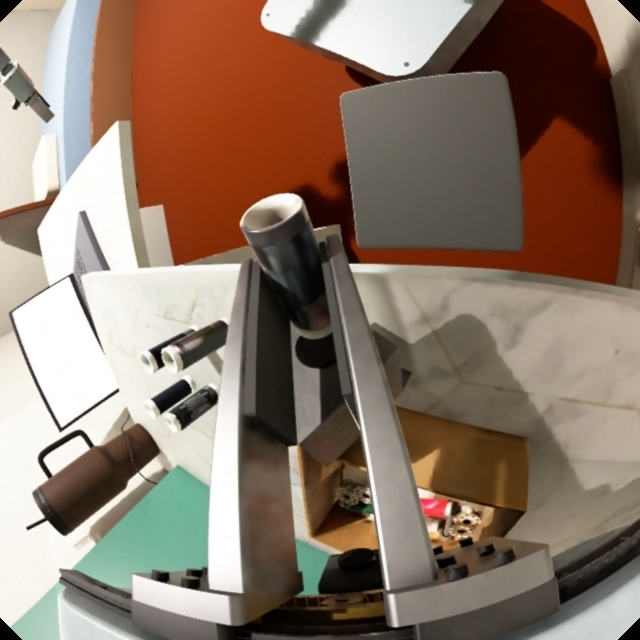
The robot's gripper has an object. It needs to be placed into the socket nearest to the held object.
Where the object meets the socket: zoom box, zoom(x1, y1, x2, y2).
zoom(160, 170, 420, 430)
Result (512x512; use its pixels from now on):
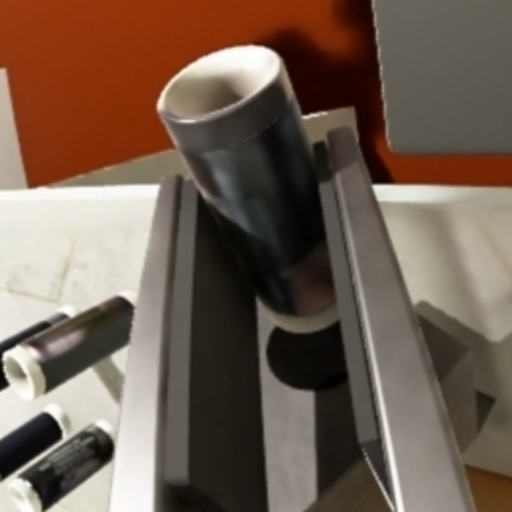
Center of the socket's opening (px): (318, 342)
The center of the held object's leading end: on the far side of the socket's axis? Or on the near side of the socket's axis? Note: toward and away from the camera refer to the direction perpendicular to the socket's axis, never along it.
Far side
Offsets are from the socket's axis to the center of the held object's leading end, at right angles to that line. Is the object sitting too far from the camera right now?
Yes
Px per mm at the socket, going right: 4.8
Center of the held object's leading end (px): (310, 293)
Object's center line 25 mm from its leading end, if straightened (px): (272, 205)
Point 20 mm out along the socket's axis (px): (290, 282)
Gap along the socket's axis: 0.0093 m
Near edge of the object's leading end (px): (326, 328)
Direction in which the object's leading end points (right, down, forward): [0.25, 0.59, 0.77]
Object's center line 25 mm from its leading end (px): (273, 207)
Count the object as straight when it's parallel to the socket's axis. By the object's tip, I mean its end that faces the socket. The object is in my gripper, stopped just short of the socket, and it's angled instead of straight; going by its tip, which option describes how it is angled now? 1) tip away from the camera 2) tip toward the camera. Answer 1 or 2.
1
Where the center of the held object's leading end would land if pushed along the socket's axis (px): (322, 320)
